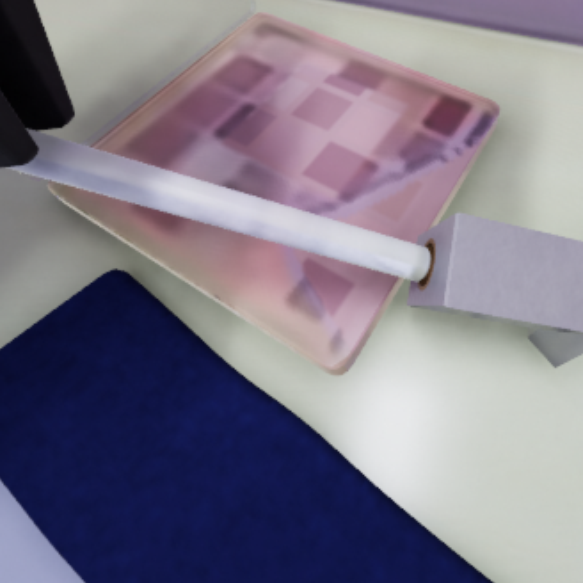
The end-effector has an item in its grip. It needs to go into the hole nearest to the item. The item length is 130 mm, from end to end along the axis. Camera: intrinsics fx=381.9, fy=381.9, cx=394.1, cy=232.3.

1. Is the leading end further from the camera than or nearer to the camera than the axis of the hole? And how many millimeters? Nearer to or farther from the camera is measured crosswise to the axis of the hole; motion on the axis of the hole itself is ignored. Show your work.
Leading end at (426, 265), hole at (426, 264)
Gap along the axis ≈ 0.4 mm
Pushed straight in, it lands at (428, 266)
Its miss has a component of 2.4 px nearer to the camera
Scale that way ≈ 1.36 px/mm
Offset = 2.4 / 1.36 = 1.8 mm
So: nearer, 1.8 mm

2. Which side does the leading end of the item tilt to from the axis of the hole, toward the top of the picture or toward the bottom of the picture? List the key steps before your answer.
Leading end at (426, 265)
50 mm back along its center line: (170, 192)
If it were straight, that would be at (167, 213)
The difference has a component of 21.5 px toward the top of the picture
At about 5.53 px/mm, that's 21.5 / 5.53 = 3.9 mm
Its back end leans asin(3.9 / 50) = 4° that way, so its leading end points toward the bottom of the picture
So: down

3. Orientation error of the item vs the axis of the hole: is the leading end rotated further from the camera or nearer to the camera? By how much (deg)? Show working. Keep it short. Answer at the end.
Leading end at (426, 265)
50 mm back along its center line: (170, 192)
If it were straight, that would be at (167, 213)
The difference has a component of 2.6 px nearer to the camera
At about 2.2 px/mm, that's 2.6 / 2.2 = 1.2 mm
Its back end leans asin(1.2 / 50) = 1° that way, so its leading end points further from the camera
So: further, 1°

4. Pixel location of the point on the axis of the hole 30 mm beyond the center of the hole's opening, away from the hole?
(281, 235)

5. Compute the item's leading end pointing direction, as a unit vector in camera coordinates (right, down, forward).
[0.94, 0.28, 0.20]
